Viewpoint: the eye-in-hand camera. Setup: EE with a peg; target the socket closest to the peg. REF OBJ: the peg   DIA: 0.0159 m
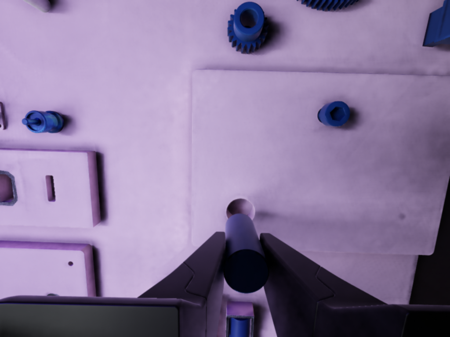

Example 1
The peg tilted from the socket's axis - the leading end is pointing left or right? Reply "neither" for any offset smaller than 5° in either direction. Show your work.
Leading end at (239, 227)
30 mm back along its center line: (242, 249)
If it were straight, that would be at (242, 257)
The difference has a component of 1.5 px right
At about 2.34 px/mm, that's 1.5 / 2.34 = 0.6 mm
Its rear end leans asin(0.6 / 30) = 1° that way, so its leading end points left
Answer: neither
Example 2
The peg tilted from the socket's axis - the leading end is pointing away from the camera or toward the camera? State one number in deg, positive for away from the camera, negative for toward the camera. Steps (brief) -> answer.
If it were straight, the peg would be seen about 25° from end-on
It's seen about 18° from end-on
Its rear end leans 25 - 18 = 7° toward the camera, so its leading end points away from the camera
Answer: 7
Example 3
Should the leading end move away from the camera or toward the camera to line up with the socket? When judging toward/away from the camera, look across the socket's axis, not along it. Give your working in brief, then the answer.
Leading end at (239, 227), socket at (240, 212)
Gap along the axis ≈ 14.1 mm
Pushed straight in, it lands at (238, 217)
Its miss has a component of 4.9 px away from the camera
Scale that way ≈ 1.55 px/mm
Offset = 4.9 / 1.55 = 3.2 mm
Answer: Toward
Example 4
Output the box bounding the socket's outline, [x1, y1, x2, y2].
[226, 198, 254, 225]
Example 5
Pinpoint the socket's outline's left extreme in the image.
(226, 213)
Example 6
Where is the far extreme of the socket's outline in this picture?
(242, 225)
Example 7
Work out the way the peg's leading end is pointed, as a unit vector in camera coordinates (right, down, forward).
[0.01, -0.07, 1.00]
